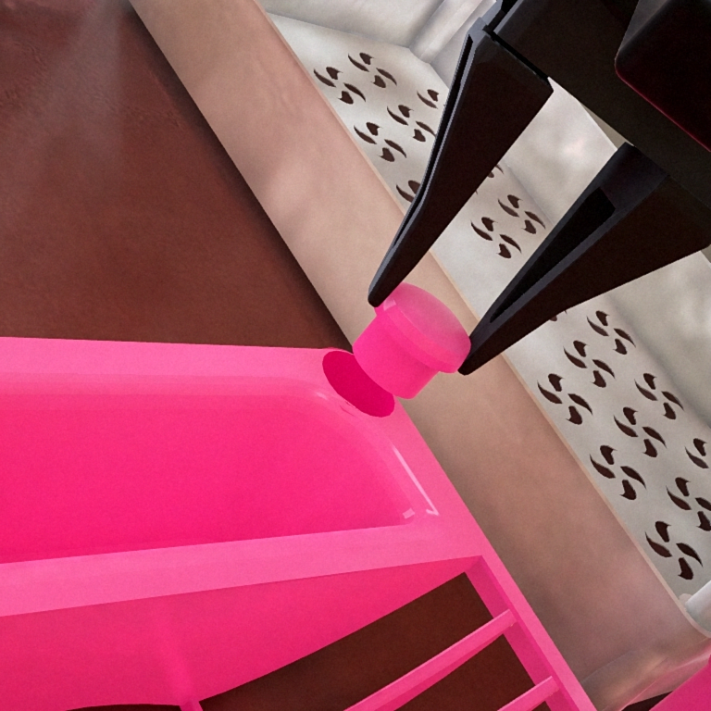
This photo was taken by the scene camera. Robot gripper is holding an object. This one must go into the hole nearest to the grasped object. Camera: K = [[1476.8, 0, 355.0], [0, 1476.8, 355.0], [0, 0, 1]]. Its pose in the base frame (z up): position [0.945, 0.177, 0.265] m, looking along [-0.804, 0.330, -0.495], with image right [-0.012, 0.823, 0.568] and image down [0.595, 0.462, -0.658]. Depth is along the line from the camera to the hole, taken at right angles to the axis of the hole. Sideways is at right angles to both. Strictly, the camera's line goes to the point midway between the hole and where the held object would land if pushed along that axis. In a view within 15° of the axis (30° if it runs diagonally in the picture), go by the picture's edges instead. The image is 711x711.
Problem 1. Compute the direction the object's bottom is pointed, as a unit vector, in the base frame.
[0.10, -0.05, -0.99]
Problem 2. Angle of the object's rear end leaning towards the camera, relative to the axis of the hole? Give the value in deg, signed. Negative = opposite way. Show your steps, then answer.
If it were straight, the object would be seen about 61° from end-on
It's seen about 67° from end-on
Its rear end leans 67 - 61 = 6° away from the camera, so its bottom points towards the camera
Answer: -6
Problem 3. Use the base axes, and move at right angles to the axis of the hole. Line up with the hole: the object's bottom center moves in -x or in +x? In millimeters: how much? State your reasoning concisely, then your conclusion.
Move right ≈ -2.7 mm, along [0.40, 0.92, 0.00]
Move away from the camera ≈ -0.5 mm, along [-0.92, 0.40, 0.00]
x: -2.7 × 0.4 + -0.5 × -0.92 = -0.6 mm
Answer: -x, 0.6 mm
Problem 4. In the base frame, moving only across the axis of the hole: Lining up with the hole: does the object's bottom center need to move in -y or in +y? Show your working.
Move right ≈ -2.7 mm, along [0.40, 0.92, 0.00]
Move away from the camera ≈ -0.5 mm, along [-0.92, 0.40, 0.00]
y: -2.7 × 0.92 + -0.5 × 0.4 = -2.7 mm
Answer: -y
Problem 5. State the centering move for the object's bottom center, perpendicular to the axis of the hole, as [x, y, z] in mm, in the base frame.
[-0.6, -2.7, 0.0]
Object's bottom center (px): (385, 369)
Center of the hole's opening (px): (358, 384)
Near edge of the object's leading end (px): (374, 381)
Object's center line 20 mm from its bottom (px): (431, 317)
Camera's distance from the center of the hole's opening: 40.3 cm
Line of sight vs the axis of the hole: 60 deg
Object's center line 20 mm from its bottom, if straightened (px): (428, 319)
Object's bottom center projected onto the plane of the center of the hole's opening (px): (366, 389)
